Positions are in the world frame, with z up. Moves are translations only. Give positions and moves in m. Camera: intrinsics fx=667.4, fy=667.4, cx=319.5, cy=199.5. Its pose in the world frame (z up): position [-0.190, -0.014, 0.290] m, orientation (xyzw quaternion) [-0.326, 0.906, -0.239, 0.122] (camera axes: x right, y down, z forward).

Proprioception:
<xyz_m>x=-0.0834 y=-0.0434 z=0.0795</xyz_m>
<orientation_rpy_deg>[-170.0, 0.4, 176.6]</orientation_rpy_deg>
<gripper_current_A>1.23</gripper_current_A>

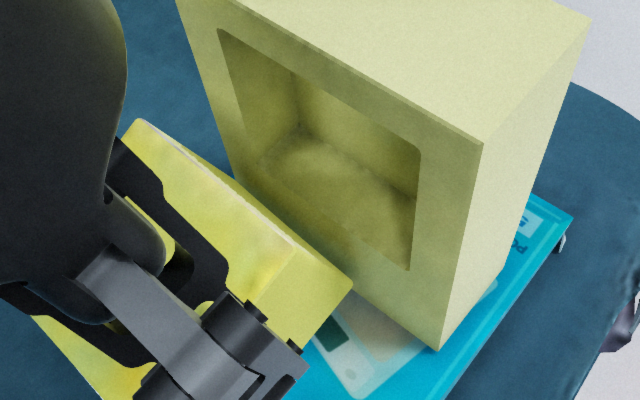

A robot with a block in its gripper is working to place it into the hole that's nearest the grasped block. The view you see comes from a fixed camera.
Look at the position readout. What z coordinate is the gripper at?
0.0795 m
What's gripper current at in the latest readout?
1.23 A
